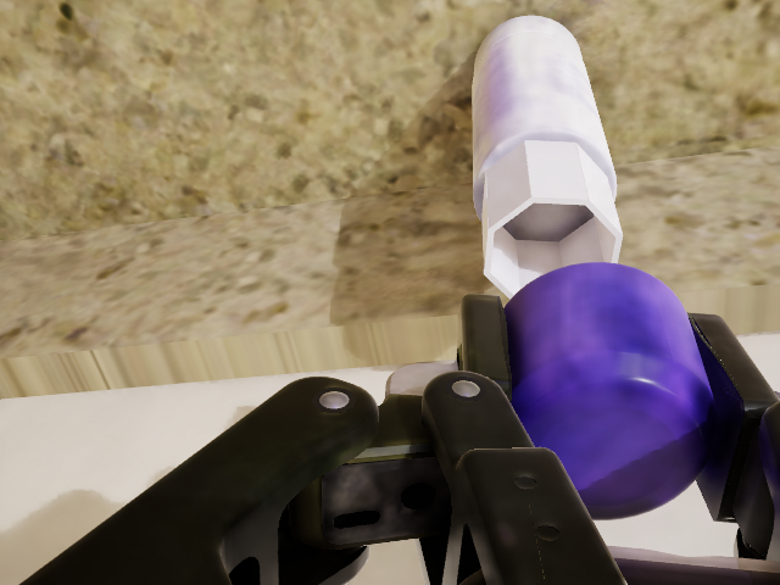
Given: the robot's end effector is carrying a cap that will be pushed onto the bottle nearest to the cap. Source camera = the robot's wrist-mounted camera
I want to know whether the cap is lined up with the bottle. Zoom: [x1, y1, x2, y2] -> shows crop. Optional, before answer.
[370, 80, 780, 490]
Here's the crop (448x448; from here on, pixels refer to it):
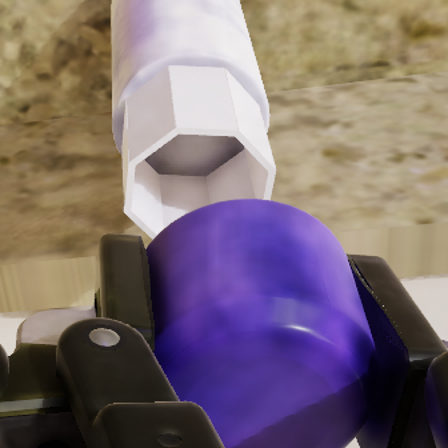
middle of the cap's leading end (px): (238, 282)
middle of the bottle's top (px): (199, 191)
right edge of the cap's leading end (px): (347, 266)
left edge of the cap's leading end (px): (134, 297)
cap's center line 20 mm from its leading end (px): (253, 361)
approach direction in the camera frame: [0.07, -0.58, 0.81]
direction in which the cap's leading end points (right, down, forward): [0.07, -0.57, 0.82]
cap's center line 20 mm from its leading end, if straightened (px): (253, 363)
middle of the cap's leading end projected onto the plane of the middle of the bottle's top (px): (219, 176)
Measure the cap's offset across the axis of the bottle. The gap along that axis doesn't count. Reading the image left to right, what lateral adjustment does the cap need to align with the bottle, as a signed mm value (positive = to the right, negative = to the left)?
-4.4 mm
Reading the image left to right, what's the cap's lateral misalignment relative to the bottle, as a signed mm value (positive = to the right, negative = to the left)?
+4.4 mm
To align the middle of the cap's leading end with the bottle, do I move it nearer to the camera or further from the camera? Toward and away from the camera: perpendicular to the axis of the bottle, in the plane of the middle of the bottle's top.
further
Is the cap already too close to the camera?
Yes
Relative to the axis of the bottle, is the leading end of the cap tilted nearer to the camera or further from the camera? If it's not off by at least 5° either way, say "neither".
neither
